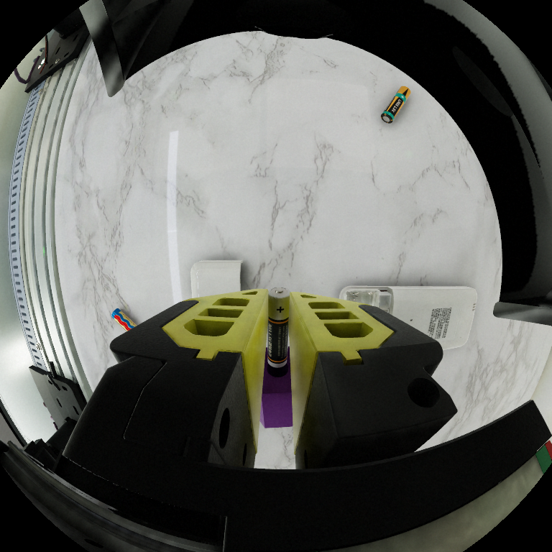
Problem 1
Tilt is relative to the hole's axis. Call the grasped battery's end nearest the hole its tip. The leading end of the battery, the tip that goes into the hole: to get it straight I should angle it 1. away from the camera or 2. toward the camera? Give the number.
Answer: 1

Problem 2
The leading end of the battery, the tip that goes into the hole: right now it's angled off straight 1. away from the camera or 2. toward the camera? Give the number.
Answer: 2

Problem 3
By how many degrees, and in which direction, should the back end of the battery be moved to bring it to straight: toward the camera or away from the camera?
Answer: 5°, toward the camera

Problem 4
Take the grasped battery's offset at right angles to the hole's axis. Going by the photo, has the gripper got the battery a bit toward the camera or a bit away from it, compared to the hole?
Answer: A bit away from the camera, 4 mm.

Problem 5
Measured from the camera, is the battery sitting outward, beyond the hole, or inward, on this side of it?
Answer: Outward
